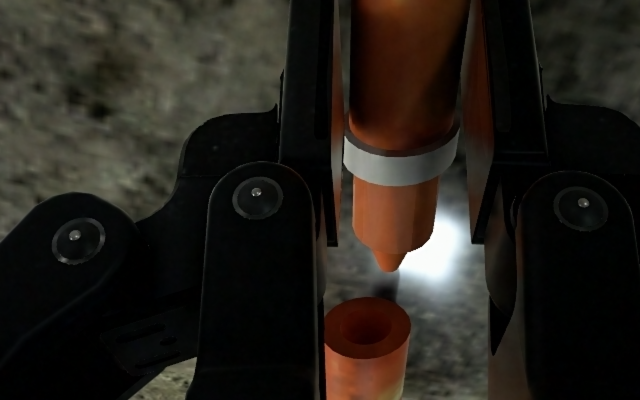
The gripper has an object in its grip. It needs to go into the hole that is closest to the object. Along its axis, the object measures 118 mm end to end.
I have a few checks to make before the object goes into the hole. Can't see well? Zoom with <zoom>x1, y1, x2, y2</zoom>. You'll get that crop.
<zoom>190, 70, 520, 400</zoom>
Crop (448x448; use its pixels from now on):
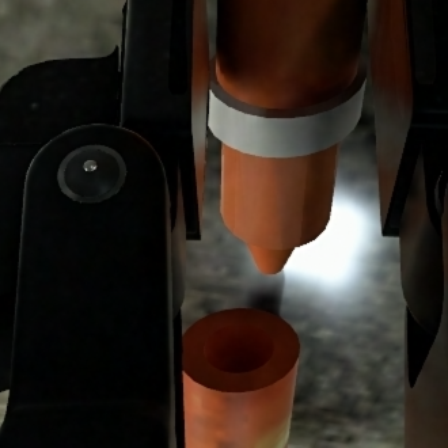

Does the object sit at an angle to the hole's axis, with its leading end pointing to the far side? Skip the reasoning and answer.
yes

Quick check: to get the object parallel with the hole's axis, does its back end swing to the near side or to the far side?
far side

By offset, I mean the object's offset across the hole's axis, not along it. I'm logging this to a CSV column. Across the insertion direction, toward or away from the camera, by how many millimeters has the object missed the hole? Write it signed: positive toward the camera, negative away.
-2.8

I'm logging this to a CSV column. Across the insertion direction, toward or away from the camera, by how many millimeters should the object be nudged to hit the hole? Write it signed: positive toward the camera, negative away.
2.8

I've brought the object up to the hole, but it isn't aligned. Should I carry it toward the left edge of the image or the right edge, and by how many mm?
The left edge, 3.9 mm

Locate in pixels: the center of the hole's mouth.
(239, 348)

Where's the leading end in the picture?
(270, 264)

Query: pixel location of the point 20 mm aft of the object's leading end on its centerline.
(278, 165)

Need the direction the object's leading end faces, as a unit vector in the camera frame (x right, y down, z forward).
[0.02, 0.73, 0.68]

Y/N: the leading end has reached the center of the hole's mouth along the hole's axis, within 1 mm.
no

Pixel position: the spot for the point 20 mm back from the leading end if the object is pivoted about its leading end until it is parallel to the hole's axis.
(279, 153)

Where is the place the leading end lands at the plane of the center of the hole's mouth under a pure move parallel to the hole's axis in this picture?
(264, 338)
